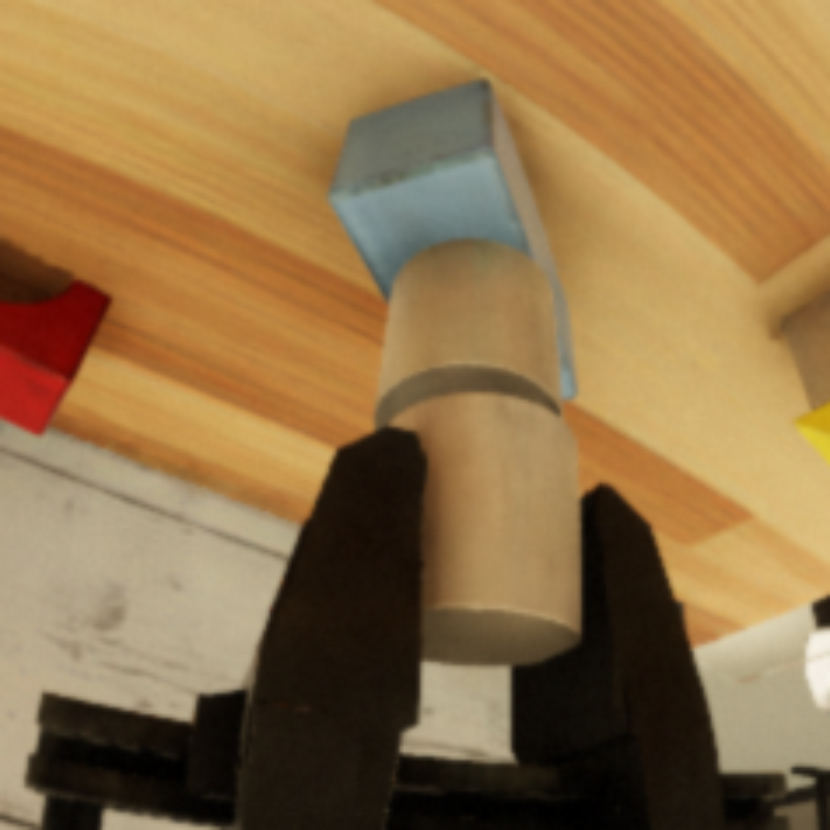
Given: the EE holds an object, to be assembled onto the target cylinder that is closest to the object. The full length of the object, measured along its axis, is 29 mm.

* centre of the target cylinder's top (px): [468, 430]
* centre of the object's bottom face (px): [480, 446]
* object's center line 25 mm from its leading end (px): [473, 610]
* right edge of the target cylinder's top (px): [564, 433]
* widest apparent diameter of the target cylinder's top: 190 px
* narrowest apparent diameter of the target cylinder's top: 119 px
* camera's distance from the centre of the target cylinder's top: 10.6 cm
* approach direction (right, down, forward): [0.08, -0.84, 0.53]
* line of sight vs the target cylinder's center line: 51.6 degrees
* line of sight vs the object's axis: 58.9 degrees
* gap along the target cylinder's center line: 3.2 mm
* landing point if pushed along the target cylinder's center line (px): [480, 429]

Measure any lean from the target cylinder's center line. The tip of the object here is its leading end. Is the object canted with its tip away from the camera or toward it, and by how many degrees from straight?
Tip toward the camera, 6.0°

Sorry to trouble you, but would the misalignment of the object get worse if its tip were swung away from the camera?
No

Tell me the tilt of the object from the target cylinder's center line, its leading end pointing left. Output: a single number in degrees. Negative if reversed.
-0.5

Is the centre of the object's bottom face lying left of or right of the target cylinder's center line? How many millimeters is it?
right, 1.8 mm

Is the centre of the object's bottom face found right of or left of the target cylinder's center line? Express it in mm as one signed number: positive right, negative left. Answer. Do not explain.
1.8

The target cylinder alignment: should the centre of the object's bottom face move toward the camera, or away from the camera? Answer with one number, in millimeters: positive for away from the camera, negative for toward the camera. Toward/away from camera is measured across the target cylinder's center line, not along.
0.3

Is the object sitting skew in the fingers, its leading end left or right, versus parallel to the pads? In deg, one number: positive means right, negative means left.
0.1
